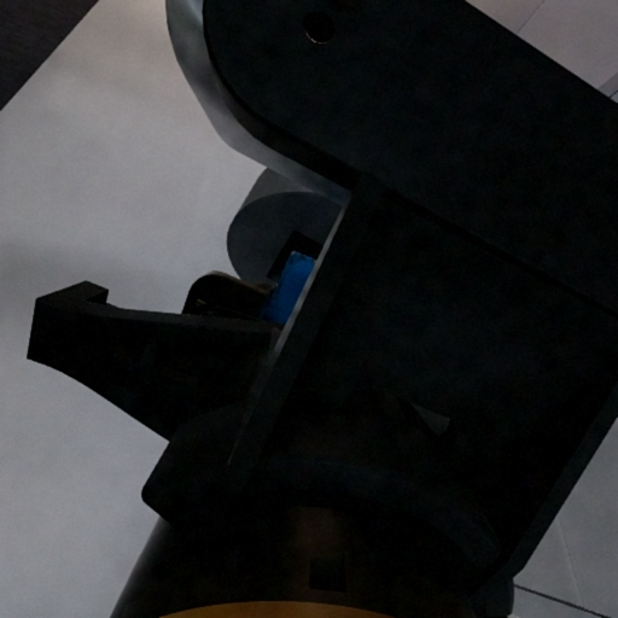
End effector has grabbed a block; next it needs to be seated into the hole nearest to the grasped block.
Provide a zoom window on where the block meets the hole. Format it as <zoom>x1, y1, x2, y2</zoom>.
<zoom>260, 170, 460, 370</zoom>
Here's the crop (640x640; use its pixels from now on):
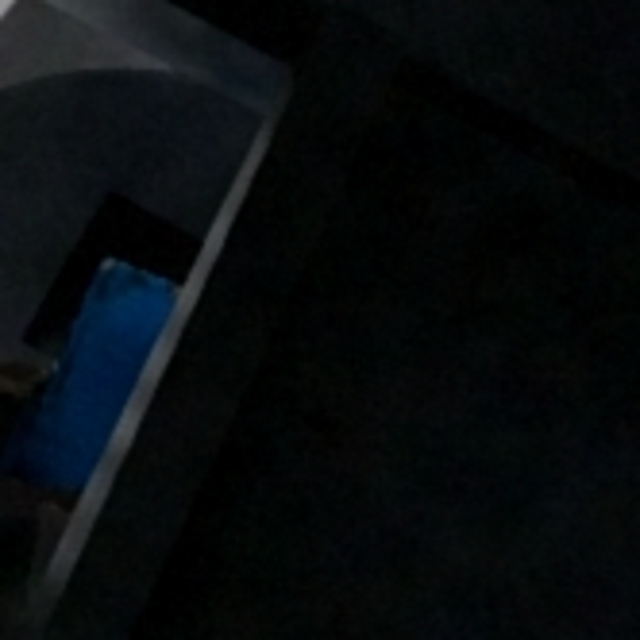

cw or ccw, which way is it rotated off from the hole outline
ccw

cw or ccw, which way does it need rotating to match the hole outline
cw

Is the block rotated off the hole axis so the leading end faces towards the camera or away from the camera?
Towards

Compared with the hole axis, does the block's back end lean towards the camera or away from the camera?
Away

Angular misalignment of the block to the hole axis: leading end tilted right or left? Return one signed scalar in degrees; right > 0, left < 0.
1

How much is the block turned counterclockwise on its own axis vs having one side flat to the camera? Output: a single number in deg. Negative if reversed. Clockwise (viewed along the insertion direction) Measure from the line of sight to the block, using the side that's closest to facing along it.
-10

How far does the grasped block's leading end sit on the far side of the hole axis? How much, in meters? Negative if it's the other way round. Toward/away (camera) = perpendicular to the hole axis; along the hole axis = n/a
-0.0009

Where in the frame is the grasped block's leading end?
(192,378)

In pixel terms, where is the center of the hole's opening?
(177,335)

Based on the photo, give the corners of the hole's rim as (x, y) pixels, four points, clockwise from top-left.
(109,189), (362,328), (227,445), (19,341)

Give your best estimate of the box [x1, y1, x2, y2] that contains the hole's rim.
[19, 189, 362, 445]

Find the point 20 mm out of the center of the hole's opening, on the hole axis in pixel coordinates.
(151,414)

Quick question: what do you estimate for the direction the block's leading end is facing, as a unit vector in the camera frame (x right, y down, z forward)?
[0.28, -0.83, 0.48]

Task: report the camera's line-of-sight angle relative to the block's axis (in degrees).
57

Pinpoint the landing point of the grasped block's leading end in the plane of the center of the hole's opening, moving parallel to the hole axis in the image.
(204,340)

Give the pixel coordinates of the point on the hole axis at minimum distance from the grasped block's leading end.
(165,372)
